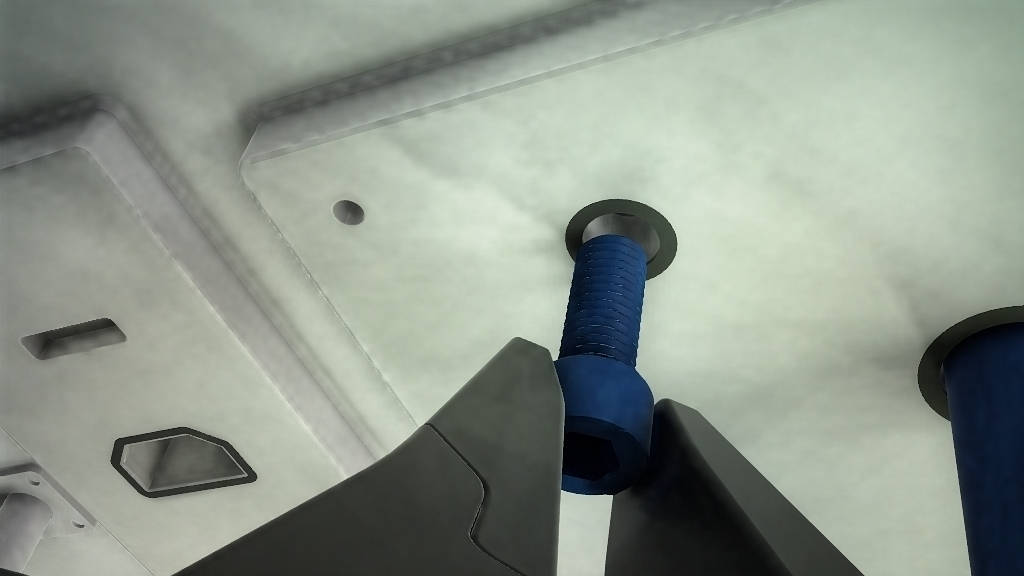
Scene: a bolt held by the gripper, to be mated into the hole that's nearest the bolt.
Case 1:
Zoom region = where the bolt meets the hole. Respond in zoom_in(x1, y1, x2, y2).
zoom_in(440, 186, 830, 576)
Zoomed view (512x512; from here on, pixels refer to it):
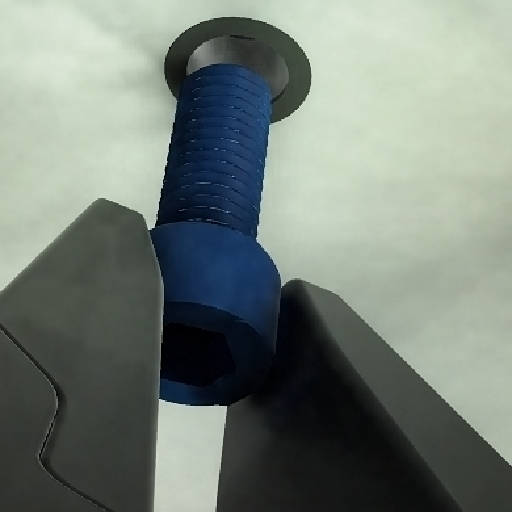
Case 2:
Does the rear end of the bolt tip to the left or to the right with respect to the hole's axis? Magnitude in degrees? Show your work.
Leading end at (225, 97)
20 mm back along its center line: (200, 271)
If it were straight, that would be at (199, 269)
The difference has a component of 0.7 px to the right
At about 12.93 px/mm, that's 0.7 / 12.93 = 0.1 mm
Its rear end leans asin(0.1 / 20) = 0° that way
=> 0°
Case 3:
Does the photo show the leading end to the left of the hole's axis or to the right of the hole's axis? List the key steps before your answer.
Leading end at (225, 97), hole at (237, 74)
Gap along the axis ≈ 1.5 mm
Pushed straight in, it lands at (227, 86)
Its miss has a component of 8.4 px to the left
Scale that way ≈ 11.54 px/mm
Offset = 8.4 / 11.54 = 0.7 mm
=> left
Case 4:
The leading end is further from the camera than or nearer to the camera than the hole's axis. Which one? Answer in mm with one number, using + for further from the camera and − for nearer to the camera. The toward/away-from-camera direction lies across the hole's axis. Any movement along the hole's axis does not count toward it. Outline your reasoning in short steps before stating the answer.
Leading end at (225, 97), hole at (237, 74)
Gap along the axis ≈ 1.5 mm
Pushed straight in, it lands at (227, 86)
Its miss has a component of 13.3 px further from the camera
Scale that way ≈ 8.59 px/mm
Offset = 13.3 / 8.59 = 1.5 mm
=> +1.5
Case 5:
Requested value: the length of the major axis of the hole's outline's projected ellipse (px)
102 px
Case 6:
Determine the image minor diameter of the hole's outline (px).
76 px
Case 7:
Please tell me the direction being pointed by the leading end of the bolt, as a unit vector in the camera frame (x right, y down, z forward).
[0.16, -0.69, 0.70]
